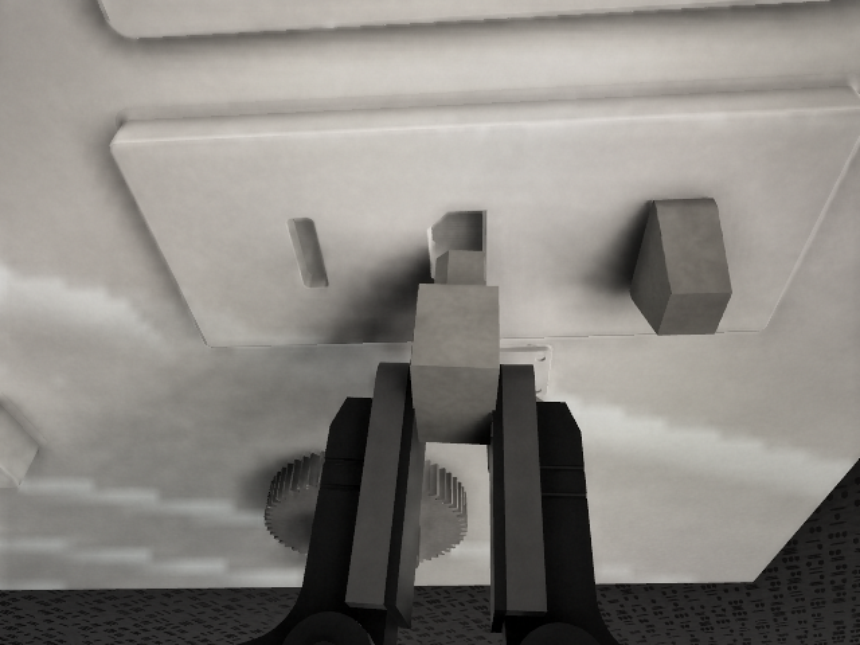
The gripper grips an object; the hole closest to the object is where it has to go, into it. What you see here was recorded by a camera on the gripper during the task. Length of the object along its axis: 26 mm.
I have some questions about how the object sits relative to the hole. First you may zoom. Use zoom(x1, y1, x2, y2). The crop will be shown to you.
zoom(260, 180, 610, 530)
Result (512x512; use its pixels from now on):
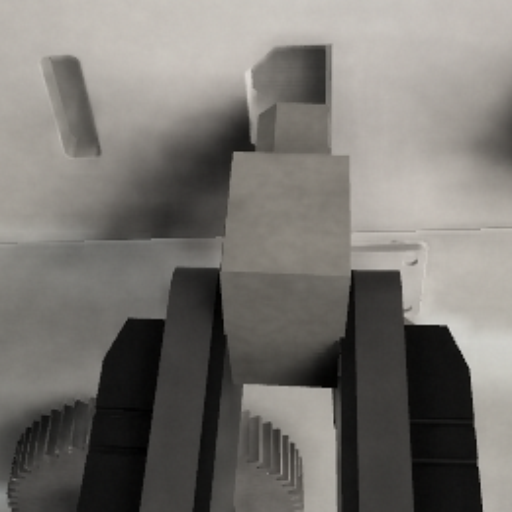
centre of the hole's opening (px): (289, 107)
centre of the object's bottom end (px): (292, 153)
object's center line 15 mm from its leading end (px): (288, 251)
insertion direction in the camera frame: [0.01, -0.74, 0.68]
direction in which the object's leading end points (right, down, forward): [0.06, -0.76, 0.65]
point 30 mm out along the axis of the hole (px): (295, 304)
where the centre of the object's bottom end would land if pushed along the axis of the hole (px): (291, 121)

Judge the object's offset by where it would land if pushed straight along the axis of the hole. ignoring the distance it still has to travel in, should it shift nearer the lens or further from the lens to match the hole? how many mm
nearer the lens, 2.2 mm

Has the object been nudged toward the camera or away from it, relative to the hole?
Away from it

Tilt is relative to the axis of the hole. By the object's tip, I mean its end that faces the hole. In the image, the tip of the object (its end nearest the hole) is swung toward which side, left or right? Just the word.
right

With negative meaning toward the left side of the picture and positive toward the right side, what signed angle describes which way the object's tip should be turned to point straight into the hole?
-3°

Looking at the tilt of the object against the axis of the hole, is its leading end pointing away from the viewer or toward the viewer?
toward

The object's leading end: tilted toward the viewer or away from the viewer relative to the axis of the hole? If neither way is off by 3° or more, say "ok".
ok
